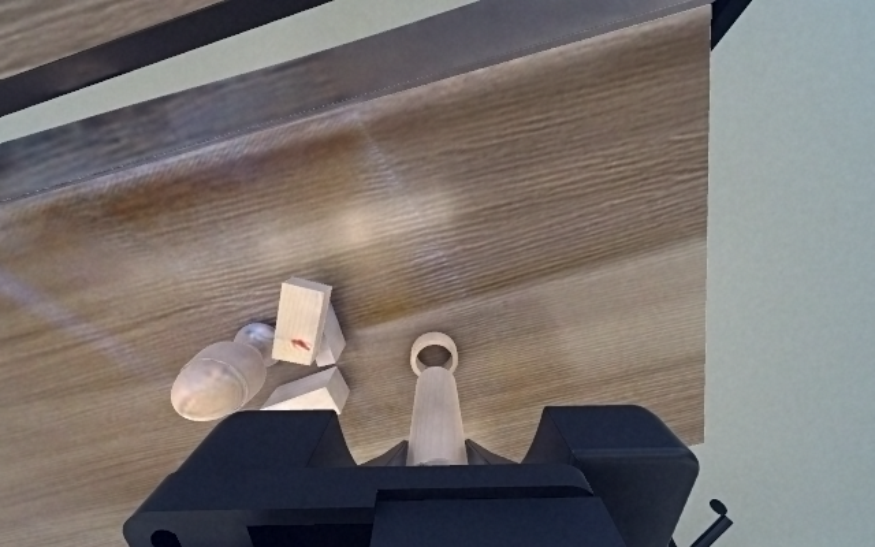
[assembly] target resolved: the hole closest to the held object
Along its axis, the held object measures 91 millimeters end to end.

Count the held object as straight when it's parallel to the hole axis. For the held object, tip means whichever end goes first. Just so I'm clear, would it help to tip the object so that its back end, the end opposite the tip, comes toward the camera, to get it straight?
No
